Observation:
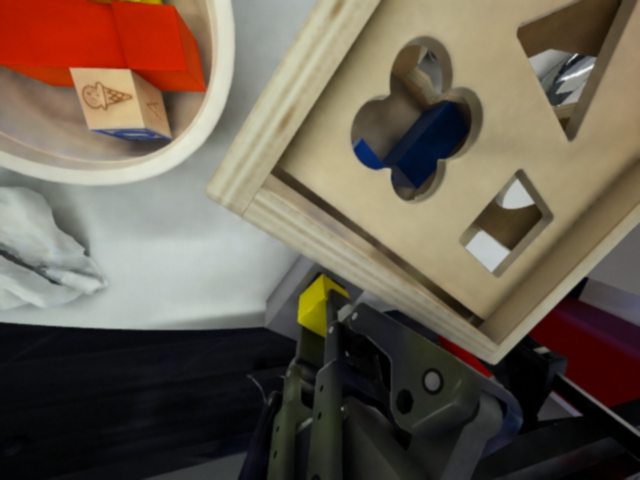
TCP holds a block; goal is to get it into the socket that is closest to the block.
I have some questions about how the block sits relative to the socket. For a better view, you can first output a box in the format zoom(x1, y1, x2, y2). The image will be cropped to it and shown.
zoom(260, 240, 360, 340)
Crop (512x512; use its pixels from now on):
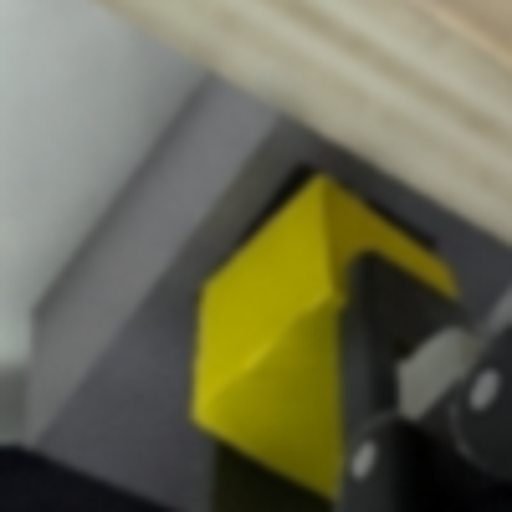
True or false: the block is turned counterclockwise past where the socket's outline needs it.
False
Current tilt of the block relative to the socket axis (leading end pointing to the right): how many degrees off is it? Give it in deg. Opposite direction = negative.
10
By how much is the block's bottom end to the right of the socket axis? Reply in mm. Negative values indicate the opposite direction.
0.9
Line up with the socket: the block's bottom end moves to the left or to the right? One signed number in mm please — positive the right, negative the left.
-0.9
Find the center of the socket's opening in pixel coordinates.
[318, 270]
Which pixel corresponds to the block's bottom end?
[326, 277]
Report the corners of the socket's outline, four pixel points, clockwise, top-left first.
[300, 159], [439, 240], [334, 372], [192, 300]
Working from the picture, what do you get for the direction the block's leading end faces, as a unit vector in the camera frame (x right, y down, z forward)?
[-0.04, -0.38, 0.92]
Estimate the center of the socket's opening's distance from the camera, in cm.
19.1 cm
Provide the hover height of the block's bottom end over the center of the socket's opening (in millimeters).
5.6 mm
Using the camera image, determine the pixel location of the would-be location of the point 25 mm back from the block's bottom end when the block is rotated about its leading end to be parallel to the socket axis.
[364, 374]
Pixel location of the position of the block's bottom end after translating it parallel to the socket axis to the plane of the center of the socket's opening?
[319, 259]
